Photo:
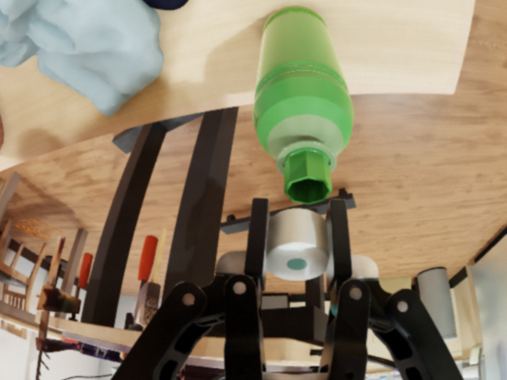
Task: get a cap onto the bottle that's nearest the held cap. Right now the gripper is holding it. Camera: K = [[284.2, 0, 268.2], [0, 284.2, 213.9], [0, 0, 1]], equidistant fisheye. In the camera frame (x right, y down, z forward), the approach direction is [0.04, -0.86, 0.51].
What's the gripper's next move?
Swing the cap's rear end 12.9° farther from the camera, pivoting on its leading end. Move the cap 6 mm right and 4 mm closer to the camera. Then guide it straight on.
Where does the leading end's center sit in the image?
[297, 229]
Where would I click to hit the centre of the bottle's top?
[308, 191]
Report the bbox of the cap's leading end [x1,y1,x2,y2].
[266, 207, 327, 247]
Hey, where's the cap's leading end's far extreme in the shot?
[298, 247]
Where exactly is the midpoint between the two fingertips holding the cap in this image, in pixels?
[298, 210]
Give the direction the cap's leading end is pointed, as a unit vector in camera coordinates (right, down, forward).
[0.07, -0.72, 0.69]
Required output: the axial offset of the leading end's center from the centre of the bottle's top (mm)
19
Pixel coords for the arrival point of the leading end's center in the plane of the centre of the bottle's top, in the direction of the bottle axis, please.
[296, 196]
